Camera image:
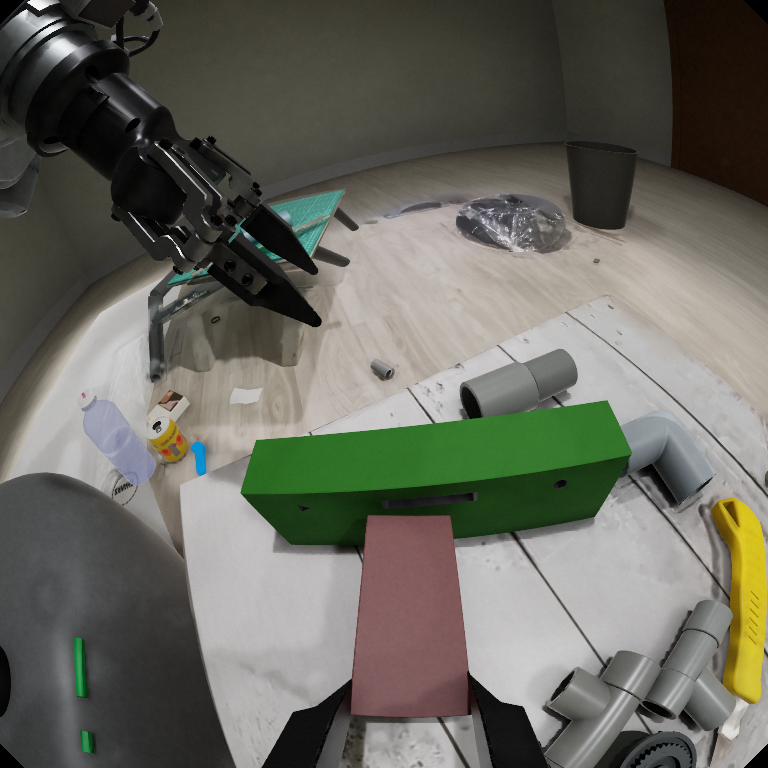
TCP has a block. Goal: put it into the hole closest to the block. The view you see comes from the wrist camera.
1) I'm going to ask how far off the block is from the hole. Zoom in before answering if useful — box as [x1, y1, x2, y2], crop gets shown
[200, 398, 570, 768]
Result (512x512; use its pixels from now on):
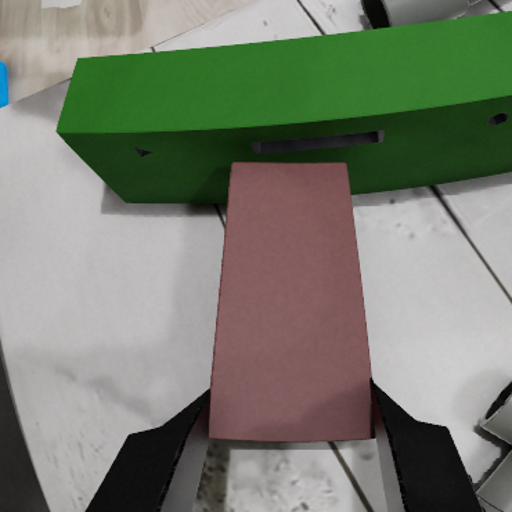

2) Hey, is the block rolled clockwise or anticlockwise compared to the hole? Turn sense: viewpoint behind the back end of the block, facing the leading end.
clockwise

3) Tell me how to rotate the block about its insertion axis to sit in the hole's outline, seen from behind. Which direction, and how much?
Counterclockwise, 11.8 degrees

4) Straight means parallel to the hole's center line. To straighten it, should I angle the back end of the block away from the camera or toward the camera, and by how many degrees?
Away from the camera, 4.6 degrees

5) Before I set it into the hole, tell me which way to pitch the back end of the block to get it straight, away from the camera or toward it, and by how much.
Away from the camera by 4.6°

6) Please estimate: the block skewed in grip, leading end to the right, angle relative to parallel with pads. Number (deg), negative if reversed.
0.9

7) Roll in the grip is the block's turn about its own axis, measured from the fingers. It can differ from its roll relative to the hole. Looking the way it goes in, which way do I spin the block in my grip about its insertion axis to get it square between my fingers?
Counterclockwise

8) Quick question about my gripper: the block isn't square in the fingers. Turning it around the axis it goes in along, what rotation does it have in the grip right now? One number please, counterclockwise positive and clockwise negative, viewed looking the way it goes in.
-7.4°

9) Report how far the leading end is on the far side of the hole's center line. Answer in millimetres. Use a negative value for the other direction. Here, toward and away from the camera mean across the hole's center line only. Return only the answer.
4.9

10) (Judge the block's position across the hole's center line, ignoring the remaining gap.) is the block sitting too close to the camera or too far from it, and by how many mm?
too far from the camera, 4.9 mm

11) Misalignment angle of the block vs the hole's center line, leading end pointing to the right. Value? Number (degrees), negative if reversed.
-0.6

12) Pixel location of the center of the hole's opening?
[317, 143]

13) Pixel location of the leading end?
[288, 167]

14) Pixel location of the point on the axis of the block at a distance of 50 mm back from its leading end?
[290, 320]

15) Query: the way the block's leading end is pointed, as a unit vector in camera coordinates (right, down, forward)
[0.02, -0.62, 0.78]

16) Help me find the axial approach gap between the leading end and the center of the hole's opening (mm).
5.7 mm

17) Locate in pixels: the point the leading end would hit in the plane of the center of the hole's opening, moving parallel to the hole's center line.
[288, 151]

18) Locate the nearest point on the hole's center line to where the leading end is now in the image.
[318, 159]
